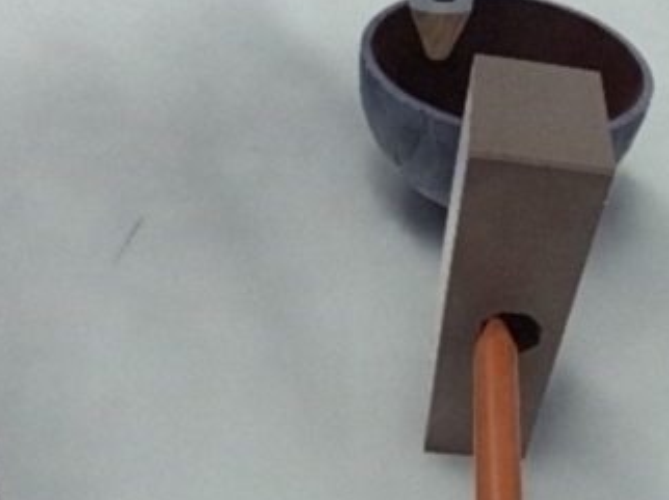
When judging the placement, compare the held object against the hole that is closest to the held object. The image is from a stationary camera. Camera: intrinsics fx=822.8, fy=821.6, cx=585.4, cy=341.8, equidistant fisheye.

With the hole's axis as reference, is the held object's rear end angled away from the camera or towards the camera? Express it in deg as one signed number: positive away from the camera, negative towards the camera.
1
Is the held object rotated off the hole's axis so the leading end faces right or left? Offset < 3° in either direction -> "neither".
neither
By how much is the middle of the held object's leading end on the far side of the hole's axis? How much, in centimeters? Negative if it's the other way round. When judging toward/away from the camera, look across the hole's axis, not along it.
-0.56
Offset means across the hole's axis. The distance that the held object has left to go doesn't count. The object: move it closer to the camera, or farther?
Farther
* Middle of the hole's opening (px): (510, 333)
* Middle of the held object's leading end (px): (495, 323)
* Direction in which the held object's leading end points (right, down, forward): [-0.08, -0.77, 0.63]
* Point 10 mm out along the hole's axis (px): (511, 378)
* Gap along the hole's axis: 0.26 cm
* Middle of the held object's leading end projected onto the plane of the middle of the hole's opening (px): (495, 311)
